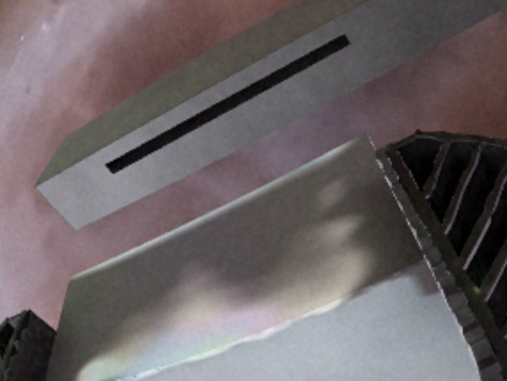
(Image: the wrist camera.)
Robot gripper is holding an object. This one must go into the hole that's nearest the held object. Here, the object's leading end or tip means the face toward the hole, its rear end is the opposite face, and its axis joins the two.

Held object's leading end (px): [203, 219]
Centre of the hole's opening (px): [218, 110]
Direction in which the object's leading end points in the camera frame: [-0.02, -0.46, 0.89]
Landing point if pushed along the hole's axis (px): [215, 132]
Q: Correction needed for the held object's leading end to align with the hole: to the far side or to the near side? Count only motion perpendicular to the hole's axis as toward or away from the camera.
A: Near side
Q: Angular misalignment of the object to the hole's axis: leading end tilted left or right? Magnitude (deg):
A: Left, 3°
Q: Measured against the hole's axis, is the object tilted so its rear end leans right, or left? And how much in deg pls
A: Right, 3°
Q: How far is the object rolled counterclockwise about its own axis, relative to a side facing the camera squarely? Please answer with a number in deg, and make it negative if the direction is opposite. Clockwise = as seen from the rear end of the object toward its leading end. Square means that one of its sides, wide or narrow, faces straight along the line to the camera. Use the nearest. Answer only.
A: 36
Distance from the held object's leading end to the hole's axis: 5 mm
